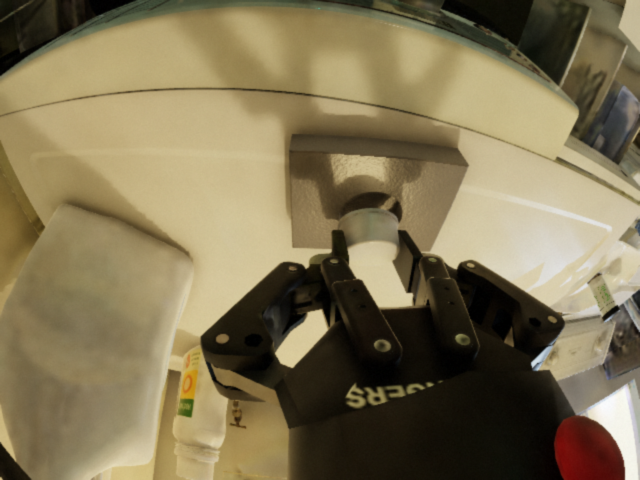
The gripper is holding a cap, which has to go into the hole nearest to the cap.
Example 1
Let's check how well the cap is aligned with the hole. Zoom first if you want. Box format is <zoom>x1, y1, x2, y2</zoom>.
<zoom>290, 150, 420, 280</zoom>
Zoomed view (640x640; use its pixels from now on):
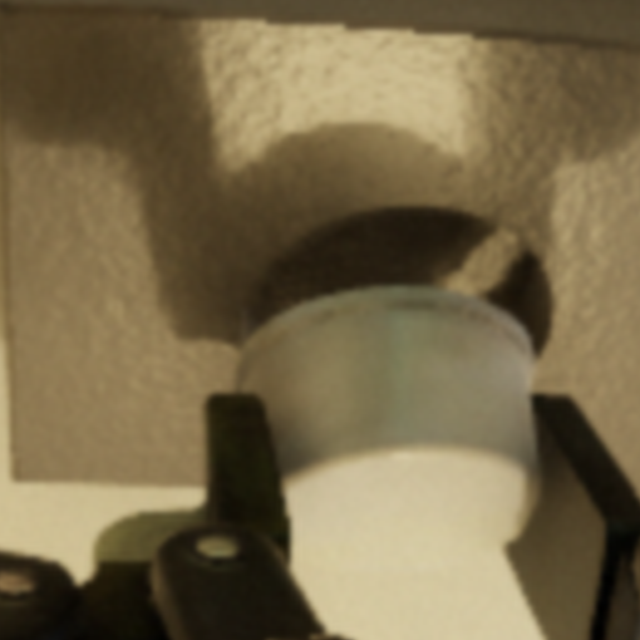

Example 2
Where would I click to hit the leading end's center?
[383, 370]

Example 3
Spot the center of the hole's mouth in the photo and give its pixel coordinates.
[399, 327]

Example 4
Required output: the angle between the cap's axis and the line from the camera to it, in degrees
58.8

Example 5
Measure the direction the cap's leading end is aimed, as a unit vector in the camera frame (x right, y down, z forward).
[0.00, -0.88, 0.48]

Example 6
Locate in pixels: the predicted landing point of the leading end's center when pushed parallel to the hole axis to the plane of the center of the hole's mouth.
[377, 332]

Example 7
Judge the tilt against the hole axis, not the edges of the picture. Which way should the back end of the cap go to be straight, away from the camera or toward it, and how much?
Toward the camera, 12.7 degrees.

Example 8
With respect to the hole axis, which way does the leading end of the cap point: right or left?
Right

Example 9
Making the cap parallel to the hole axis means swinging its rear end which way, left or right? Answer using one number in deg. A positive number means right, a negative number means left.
2.8
